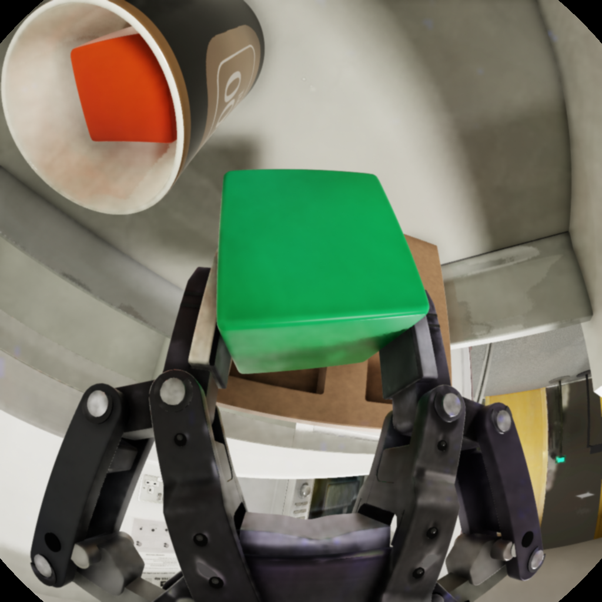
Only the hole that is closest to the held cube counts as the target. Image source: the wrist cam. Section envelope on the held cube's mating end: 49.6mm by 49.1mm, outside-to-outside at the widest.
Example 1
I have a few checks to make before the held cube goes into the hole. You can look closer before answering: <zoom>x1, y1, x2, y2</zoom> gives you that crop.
<zoom>120, 190, 410, 480</zoom>
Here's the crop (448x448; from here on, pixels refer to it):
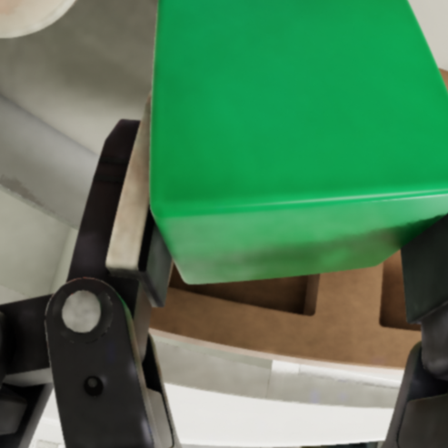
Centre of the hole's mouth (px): [252, 230]
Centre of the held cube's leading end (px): [272, 185]
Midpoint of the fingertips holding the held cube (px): [300, 124]
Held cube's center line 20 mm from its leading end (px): [281, 147]
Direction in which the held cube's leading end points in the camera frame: [-0.12, 0.44, 0.89]
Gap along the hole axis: 36.1 mm
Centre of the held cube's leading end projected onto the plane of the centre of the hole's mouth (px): [254, 230]
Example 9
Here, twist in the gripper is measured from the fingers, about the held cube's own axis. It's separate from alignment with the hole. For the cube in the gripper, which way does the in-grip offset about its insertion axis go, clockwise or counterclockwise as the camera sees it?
counterclockwise
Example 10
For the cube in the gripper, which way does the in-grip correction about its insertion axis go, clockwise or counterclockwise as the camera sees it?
clockwise
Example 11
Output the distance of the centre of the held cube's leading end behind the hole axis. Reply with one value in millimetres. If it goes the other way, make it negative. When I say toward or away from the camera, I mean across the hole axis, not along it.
-0.1
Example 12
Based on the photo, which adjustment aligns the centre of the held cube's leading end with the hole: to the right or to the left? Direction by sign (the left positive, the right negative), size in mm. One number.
0.6
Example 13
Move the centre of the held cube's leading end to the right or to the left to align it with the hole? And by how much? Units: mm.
0.6 mm left
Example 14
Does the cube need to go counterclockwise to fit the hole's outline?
No
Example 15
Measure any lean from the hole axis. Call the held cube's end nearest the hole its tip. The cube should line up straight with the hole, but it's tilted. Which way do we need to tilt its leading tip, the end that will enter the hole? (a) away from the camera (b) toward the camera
b
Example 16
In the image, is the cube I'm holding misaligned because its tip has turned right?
Yes
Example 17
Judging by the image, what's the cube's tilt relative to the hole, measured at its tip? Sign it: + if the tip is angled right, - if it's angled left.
3.1°
